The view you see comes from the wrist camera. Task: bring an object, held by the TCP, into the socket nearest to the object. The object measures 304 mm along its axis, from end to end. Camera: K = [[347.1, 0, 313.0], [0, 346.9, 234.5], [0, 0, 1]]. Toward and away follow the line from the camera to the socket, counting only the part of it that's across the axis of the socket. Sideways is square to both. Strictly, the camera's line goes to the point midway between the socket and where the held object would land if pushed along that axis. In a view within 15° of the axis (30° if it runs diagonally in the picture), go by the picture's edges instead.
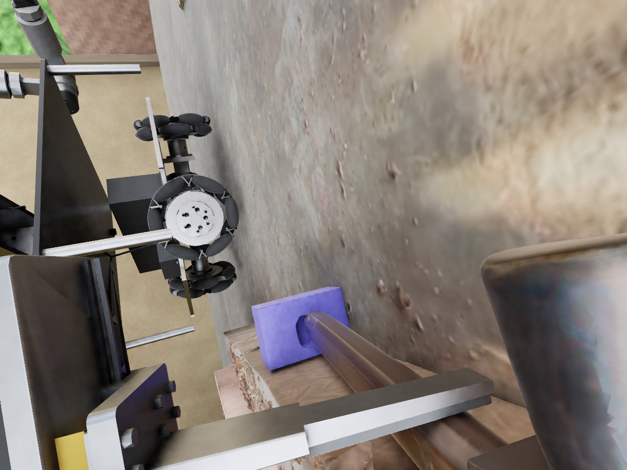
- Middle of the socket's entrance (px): [308, 330]
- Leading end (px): [316, 325]
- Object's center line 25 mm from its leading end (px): [321, 329]
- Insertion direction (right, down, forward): [-0.33, 0.12, 0.94]
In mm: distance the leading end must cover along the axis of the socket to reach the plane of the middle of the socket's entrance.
Hard to tell at this size: about 0 to 11 mm. A closer look would settle it.
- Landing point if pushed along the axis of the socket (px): [315, 324]
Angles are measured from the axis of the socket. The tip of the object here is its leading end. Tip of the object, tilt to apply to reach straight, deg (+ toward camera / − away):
8°
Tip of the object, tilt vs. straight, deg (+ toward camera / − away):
-8°
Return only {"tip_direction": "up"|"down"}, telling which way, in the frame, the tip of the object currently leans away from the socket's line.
{"tip_direction": "up"}
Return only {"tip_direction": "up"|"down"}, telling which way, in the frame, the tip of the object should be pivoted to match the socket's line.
{"tip_direction": "down"}
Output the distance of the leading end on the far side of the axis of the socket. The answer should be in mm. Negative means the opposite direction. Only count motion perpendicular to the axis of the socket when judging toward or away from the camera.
5
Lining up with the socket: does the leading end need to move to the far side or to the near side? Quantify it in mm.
Near side, 5 mm
